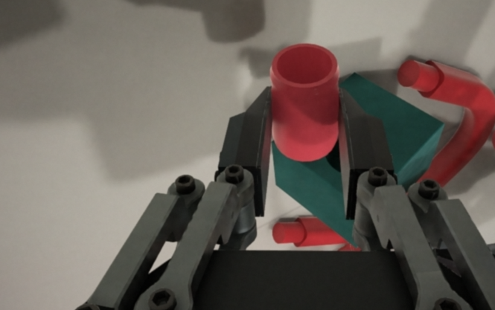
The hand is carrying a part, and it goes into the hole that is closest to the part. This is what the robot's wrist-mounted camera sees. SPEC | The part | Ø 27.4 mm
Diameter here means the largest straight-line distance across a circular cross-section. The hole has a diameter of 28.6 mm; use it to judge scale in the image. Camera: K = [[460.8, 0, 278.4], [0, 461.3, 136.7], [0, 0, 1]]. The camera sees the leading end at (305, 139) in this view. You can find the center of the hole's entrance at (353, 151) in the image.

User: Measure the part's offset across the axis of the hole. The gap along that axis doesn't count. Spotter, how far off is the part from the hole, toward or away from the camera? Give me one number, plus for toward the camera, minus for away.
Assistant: +16.5 mm
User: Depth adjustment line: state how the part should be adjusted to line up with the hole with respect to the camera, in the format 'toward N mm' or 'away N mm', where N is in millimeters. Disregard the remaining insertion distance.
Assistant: away 16.5 mm
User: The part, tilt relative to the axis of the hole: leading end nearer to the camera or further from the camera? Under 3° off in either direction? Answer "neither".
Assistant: neither
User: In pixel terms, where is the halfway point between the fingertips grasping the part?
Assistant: (305, 92)
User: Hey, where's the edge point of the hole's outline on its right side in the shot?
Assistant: (383, 153)
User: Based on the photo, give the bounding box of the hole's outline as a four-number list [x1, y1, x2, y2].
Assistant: [324, 129, 383, 175]
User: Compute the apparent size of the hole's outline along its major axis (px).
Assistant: 59
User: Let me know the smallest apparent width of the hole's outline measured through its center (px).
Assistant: 46
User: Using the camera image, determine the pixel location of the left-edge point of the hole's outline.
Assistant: (324, 149)
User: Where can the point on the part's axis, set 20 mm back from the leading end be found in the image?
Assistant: (304, 106)
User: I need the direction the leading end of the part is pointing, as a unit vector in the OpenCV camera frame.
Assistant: [0.05, 0.64, 0.77]
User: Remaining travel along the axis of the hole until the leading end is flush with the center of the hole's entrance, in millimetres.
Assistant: 28.2 mm
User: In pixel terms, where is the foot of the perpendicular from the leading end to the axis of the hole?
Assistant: (358, 113)
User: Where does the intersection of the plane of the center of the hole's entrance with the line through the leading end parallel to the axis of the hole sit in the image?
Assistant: (305, 176)
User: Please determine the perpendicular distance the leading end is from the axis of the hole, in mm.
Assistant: 27.8
